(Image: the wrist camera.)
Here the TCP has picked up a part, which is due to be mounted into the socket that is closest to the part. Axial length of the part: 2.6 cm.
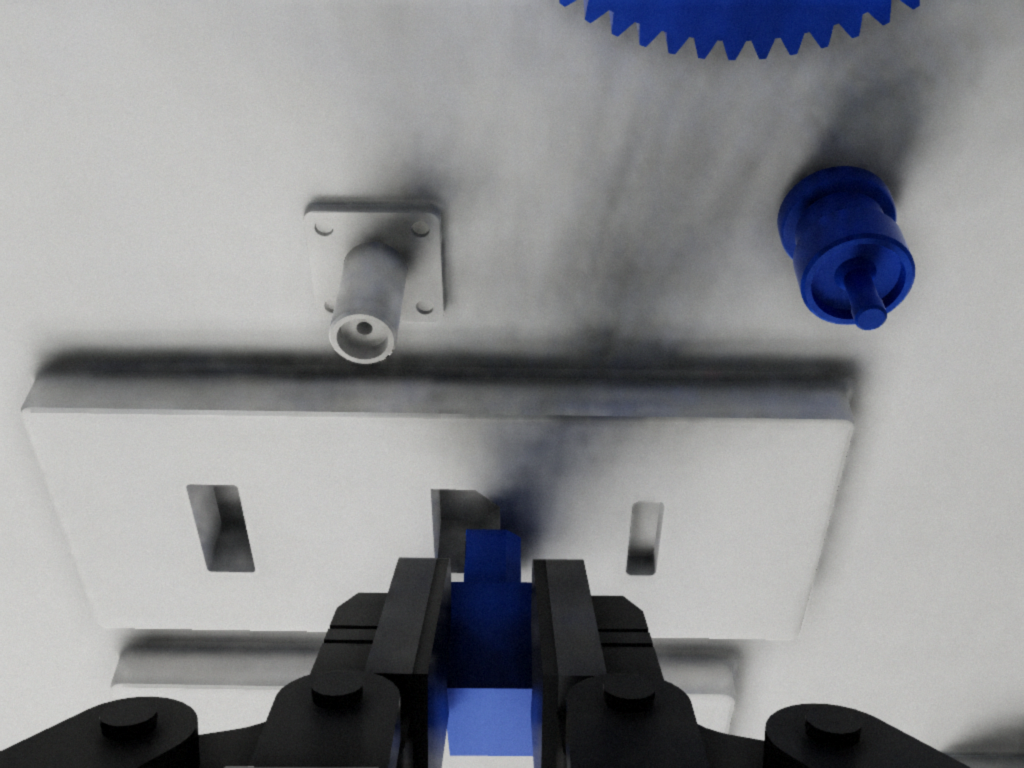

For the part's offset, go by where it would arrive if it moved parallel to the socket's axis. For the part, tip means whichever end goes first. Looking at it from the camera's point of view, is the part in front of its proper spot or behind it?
behind

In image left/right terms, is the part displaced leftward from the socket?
No

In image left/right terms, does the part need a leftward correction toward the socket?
Yes

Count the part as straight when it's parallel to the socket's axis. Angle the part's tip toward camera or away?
away

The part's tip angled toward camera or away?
toward
